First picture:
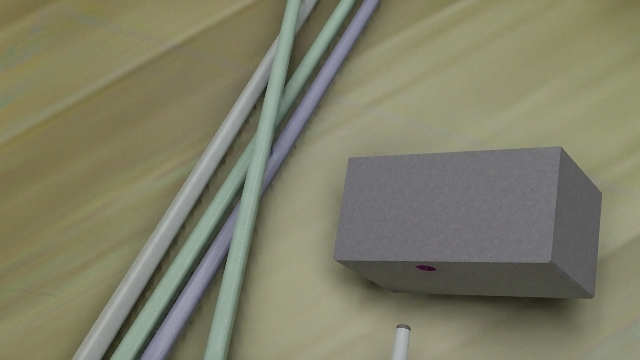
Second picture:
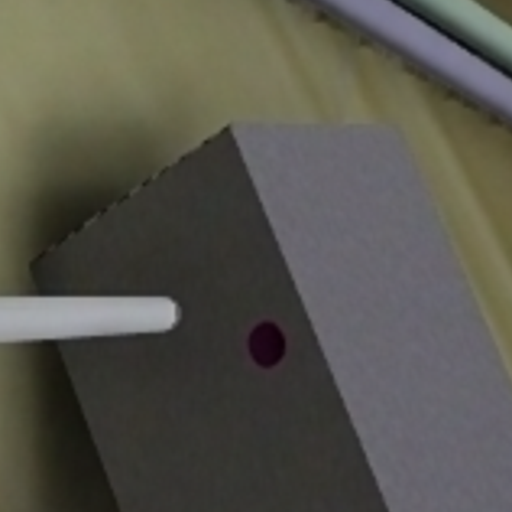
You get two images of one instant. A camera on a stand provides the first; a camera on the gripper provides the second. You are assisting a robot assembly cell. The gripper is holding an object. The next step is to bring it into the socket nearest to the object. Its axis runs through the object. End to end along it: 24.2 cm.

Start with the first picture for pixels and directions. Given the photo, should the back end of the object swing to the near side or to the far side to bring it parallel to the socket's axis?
far side

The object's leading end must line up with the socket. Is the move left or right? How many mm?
right, 4.0 mm

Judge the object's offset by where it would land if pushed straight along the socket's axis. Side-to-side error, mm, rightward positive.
-4.0 mm
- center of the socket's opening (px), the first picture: (426, 268)
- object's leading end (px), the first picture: (403, 326)
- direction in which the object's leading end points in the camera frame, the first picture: [0.17, -0.86, 0.47]
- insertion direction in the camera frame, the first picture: [0.16, -0.94, 0.31]
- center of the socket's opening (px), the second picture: (266, 344)
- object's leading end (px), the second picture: (166, 314)
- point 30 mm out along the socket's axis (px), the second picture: (90, 351)
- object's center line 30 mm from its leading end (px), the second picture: (19, 318)
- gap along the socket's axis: 17.1 mm
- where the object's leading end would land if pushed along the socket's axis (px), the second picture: (265, 311)
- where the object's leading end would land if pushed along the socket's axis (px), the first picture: (411, 266)
